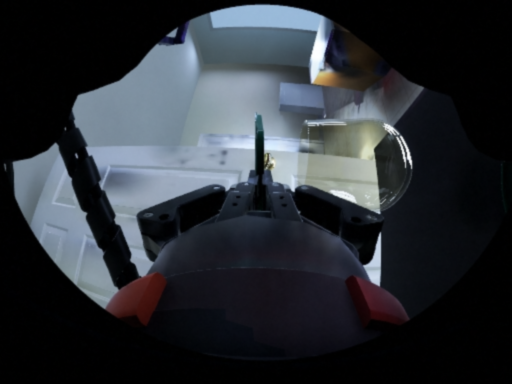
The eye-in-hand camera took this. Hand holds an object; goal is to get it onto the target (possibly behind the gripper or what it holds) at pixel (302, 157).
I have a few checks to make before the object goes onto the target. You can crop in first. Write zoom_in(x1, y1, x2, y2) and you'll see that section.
zoom_in(200, 70, 380, 250)
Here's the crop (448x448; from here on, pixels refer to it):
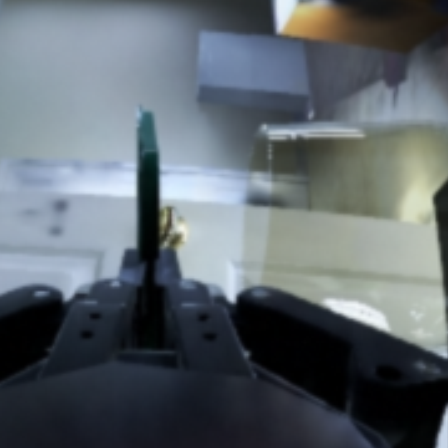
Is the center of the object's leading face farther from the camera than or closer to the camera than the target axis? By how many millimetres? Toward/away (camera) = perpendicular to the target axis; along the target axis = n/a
Can't tell exactly from this view: somewhere between 7.0 mm closer and 20.0 mm farther. I'd look again from closer, or from another side.
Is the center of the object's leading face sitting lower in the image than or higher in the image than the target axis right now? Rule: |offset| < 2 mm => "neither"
Lower
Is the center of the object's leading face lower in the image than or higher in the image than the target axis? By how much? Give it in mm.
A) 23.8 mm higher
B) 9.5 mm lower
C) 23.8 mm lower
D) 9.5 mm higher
B
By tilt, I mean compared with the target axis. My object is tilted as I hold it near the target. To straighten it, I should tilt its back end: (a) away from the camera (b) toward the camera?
a
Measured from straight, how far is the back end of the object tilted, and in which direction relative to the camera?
4.2°, toward the camera
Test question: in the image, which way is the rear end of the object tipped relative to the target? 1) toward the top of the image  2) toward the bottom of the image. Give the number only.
2
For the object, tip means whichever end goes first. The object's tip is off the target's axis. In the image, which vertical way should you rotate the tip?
Down
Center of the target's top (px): (254, 217)
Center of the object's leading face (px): (154, 235)
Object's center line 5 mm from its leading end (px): (141, 235)
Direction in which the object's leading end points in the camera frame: [1.00, -0.01, 0.01]
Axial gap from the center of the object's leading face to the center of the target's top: 37.2 mm
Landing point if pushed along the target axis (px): (250, 242)
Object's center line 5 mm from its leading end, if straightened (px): (141, 234)
